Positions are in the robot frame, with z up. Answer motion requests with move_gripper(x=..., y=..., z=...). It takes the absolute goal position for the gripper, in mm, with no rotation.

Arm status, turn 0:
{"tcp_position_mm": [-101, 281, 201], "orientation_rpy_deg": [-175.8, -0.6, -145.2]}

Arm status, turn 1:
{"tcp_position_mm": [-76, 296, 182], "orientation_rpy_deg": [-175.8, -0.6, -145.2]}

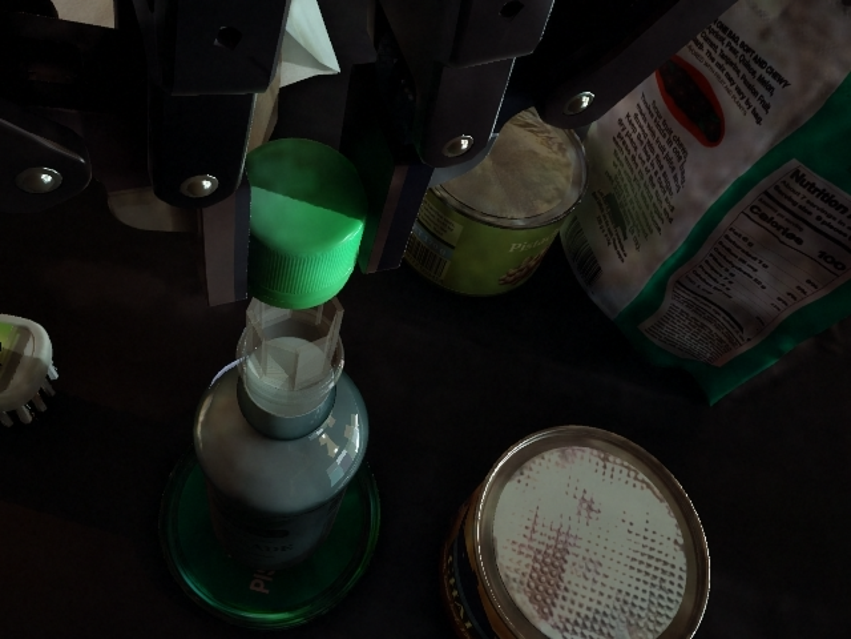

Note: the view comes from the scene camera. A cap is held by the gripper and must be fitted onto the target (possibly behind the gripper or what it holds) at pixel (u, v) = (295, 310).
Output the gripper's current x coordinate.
-76
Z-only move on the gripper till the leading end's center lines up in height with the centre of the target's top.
move_gripper(x=-76, y=296, z=169)
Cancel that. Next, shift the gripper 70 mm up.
move_gripper(x=-76, y=296, z=252)
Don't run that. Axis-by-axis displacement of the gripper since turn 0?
[25, 15, -19]
